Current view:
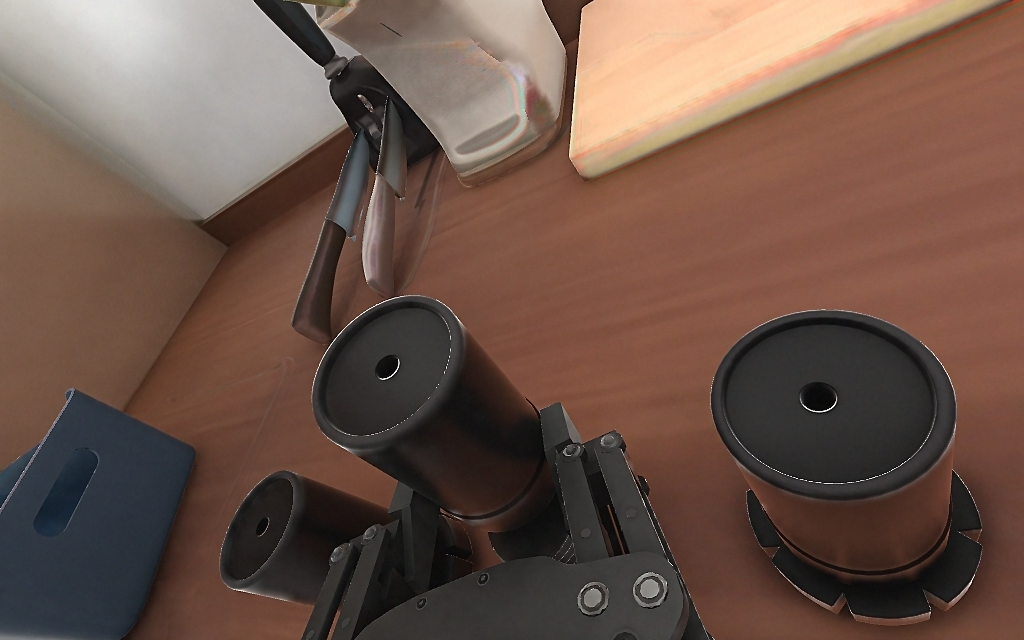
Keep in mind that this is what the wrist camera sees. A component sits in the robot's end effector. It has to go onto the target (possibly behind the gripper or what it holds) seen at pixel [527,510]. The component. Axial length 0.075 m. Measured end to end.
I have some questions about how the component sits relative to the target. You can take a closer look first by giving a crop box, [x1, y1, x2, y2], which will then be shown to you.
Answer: [170, 170, 640, 640]
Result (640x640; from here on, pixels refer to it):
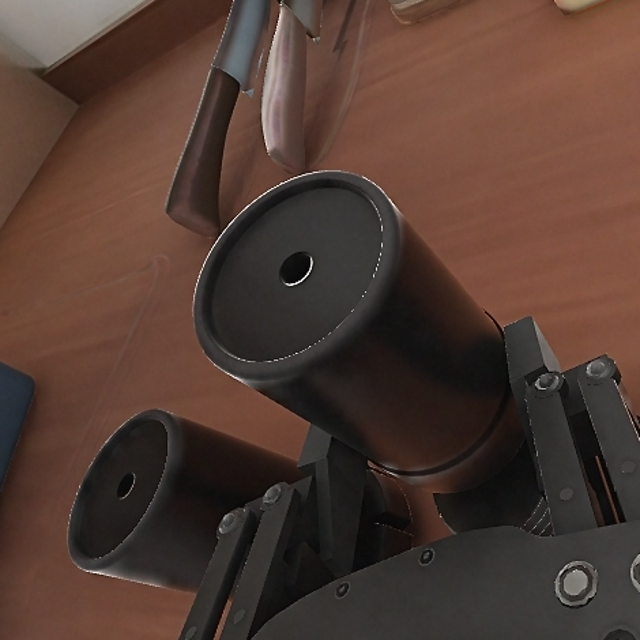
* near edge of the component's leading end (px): (523, 444)
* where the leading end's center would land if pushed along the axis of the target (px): (475, 417)
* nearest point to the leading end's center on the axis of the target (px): (463, 451)

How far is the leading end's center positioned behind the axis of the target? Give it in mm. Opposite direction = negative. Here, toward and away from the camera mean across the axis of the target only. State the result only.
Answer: 9.9
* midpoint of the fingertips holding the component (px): (433, 389)
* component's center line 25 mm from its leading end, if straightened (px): (393, 366)

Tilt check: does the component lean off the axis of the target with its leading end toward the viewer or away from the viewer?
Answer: away

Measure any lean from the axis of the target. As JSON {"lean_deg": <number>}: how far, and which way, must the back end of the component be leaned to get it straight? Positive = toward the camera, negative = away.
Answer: {"lean_deg": -11.8}
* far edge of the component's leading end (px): (393, 368)
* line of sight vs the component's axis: 28.8 deg
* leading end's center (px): (453, 403)
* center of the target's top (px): (486, 464)
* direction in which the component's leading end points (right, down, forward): [0.36, 0.55, 0.75]
